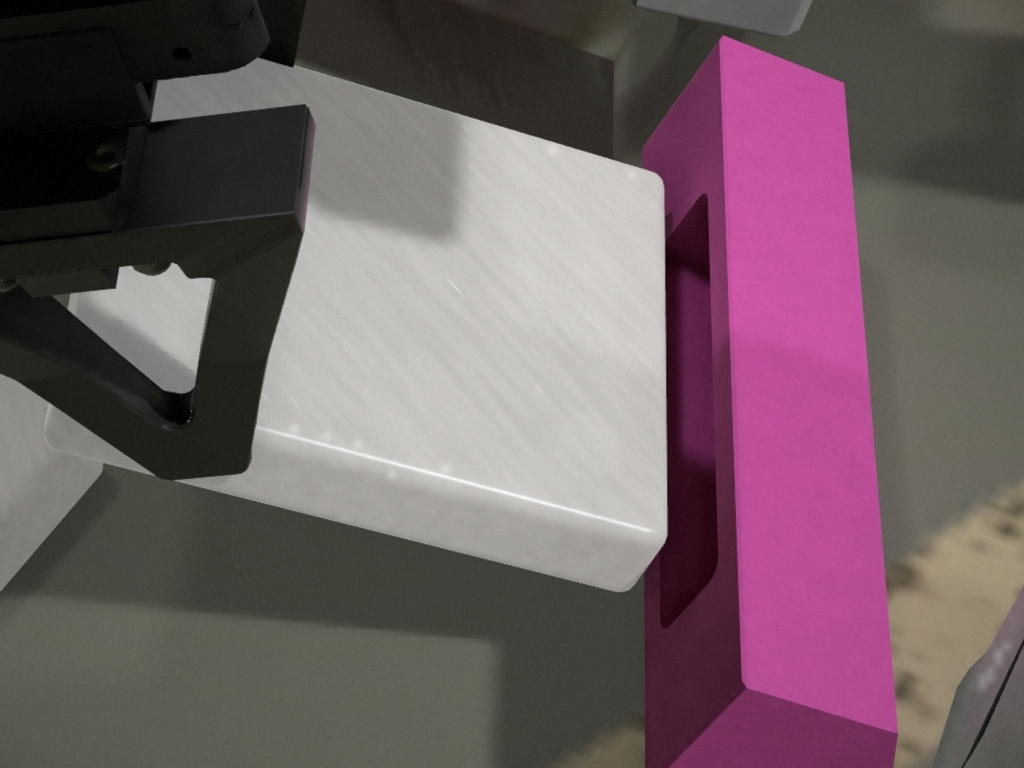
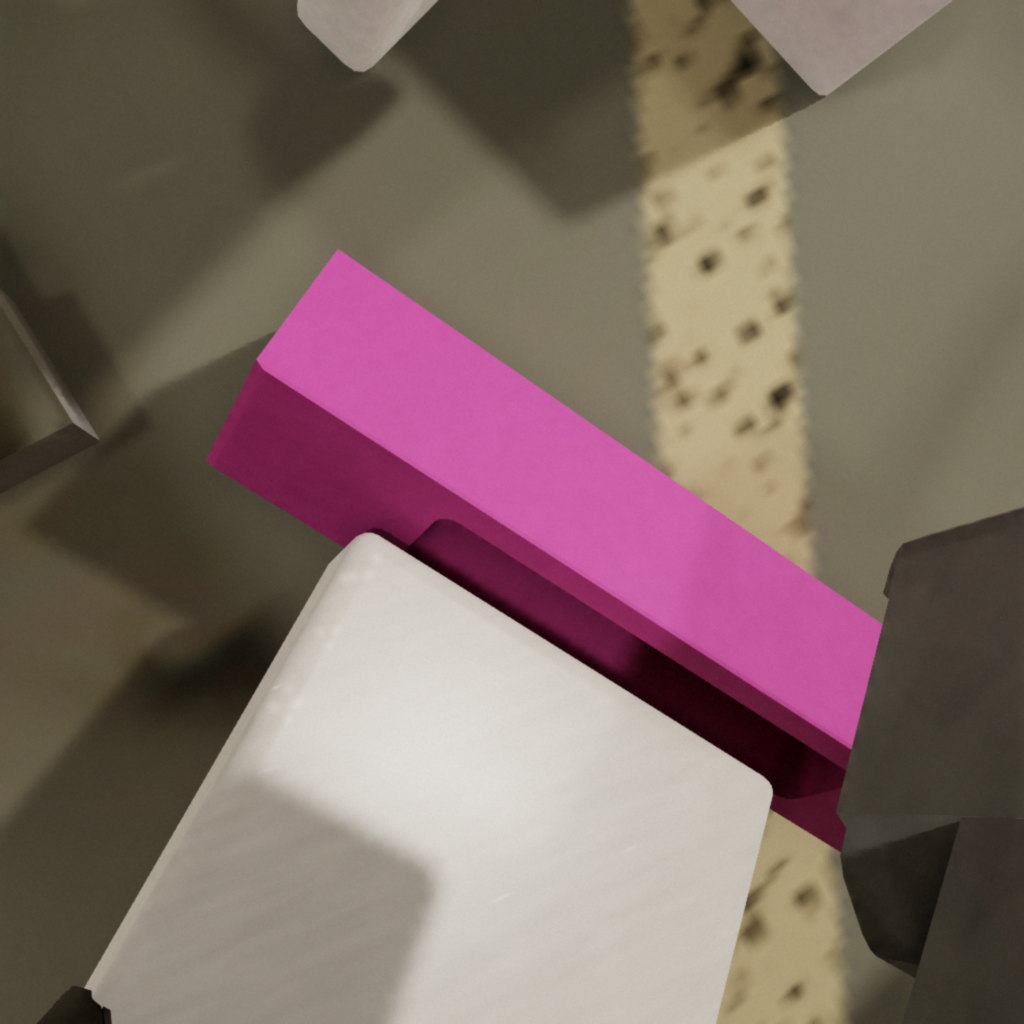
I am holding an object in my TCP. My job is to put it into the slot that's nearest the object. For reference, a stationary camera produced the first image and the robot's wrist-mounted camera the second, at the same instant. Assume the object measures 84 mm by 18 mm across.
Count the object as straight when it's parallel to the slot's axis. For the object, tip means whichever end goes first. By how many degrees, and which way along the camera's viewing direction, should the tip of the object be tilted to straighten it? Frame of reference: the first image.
3° away from the camera
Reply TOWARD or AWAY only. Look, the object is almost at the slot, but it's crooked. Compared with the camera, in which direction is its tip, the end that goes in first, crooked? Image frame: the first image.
TOWARD
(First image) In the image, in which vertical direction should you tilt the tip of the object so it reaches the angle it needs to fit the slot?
Down
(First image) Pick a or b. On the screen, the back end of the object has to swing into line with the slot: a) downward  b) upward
b
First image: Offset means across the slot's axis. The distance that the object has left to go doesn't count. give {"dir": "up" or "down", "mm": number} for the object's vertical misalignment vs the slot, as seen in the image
{"dir": "up", "mm": 1.9}
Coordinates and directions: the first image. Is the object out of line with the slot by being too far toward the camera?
No
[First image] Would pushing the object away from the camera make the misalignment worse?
Yes
